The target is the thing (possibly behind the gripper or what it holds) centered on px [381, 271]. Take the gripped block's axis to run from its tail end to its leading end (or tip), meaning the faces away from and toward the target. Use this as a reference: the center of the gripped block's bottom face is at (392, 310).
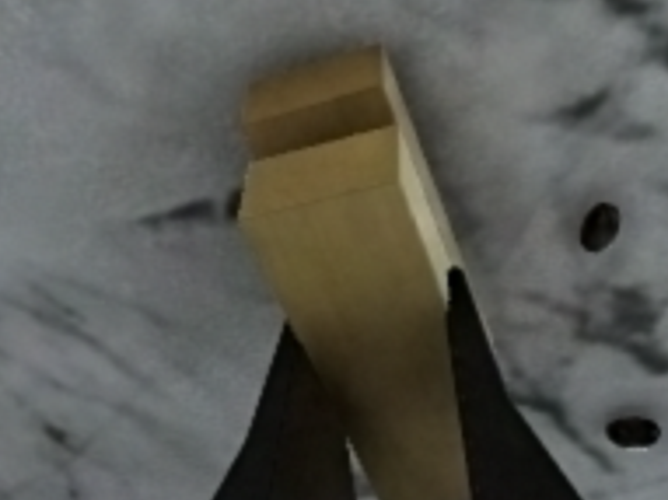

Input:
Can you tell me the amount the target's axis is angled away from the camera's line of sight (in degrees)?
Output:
40.9
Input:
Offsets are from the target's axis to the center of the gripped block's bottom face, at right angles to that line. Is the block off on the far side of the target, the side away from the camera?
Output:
Yes
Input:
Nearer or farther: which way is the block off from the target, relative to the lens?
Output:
Farther
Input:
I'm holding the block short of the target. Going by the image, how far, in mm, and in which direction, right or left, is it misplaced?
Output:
2 mm, right
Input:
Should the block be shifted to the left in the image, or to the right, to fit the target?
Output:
It should be shifted to the left.
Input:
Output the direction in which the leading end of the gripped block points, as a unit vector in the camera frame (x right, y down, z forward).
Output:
[0.07, -0.54, 0.84]
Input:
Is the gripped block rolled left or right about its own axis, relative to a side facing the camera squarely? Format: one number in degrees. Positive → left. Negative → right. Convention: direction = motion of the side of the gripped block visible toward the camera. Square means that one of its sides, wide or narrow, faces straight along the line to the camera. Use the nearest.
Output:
17.3
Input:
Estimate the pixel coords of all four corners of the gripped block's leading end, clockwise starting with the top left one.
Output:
(247, 161), (398, 122), (514, 435), (388, 457)
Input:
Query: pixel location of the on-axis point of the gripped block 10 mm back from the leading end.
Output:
(393, 352)
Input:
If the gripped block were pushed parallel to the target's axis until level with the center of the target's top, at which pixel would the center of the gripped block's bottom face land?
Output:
(391, 279)
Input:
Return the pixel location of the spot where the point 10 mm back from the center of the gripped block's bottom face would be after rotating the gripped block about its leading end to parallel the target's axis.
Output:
(394, 352)
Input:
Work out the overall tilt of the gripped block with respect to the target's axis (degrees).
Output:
1.3
